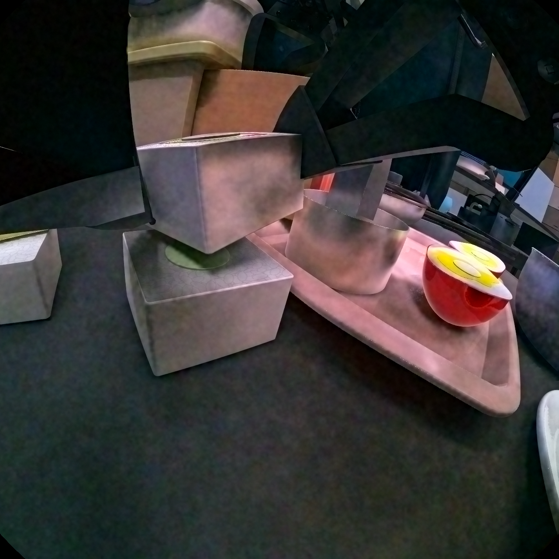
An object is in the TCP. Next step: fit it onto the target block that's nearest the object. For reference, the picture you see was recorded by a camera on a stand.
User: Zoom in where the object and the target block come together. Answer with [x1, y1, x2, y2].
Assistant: [120, 80, 410, 370]
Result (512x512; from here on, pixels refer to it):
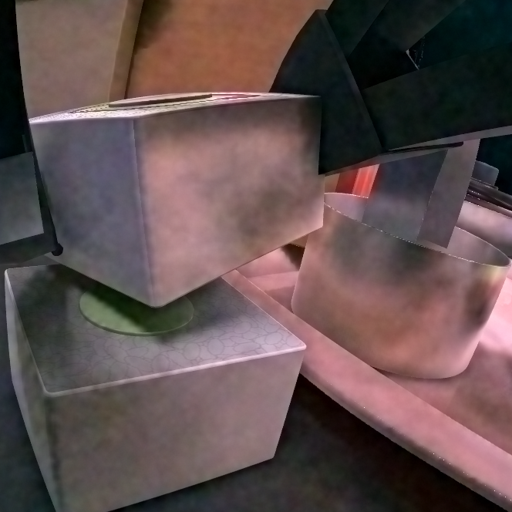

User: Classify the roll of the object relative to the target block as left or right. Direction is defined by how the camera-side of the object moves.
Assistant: right

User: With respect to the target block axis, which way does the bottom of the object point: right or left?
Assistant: right

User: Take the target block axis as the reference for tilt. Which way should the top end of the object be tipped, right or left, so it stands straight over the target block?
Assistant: It should be tipped right.

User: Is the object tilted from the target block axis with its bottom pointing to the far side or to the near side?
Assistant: far side

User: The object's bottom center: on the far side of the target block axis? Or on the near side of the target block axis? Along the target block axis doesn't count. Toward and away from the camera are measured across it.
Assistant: far side

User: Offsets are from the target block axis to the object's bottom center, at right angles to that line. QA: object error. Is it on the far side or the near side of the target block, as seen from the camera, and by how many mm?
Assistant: Far side, 12.0 mm

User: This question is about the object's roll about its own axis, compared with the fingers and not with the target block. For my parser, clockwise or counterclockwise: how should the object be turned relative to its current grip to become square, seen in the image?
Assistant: clockwise

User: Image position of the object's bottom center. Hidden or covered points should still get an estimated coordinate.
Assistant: [171, 237]

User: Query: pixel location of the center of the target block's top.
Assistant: [141, 299]

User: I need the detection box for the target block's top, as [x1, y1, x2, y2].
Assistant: [2, 252, 312, 392]

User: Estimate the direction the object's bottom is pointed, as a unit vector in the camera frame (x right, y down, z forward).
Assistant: [-0.01, 0.82, 0.58]

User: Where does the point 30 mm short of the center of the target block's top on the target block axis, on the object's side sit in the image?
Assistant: [171, 96]

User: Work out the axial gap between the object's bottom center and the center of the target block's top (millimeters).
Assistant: 6.5 mm

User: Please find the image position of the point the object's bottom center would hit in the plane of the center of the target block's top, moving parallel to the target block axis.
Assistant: [166, 272]
